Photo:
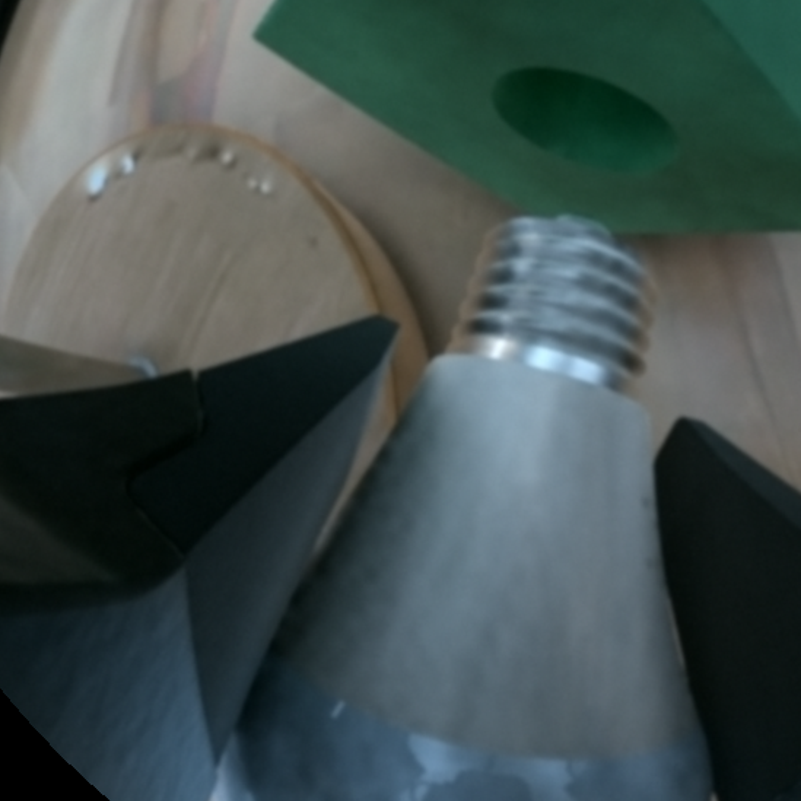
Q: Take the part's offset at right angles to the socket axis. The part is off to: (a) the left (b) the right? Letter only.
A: b
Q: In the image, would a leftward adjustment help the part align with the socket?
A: Yes
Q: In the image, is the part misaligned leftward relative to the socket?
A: No
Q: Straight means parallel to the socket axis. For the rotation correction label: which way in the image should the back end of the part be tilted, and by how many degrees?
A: Left, 2°
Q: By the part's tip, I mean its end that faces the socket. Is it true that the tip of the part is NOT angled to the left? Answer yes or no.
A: no
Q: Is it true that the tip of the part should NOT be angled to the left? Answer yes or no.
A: yes
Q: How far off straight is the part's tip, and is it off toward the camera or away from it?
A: 14°, away from the camera
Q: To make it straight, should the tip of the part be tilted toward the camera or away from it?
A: The tip should be tilted 14° toward the camera.
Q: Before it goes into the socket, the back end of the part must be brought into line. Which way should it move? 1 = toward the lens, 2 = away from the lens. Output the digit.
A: 2
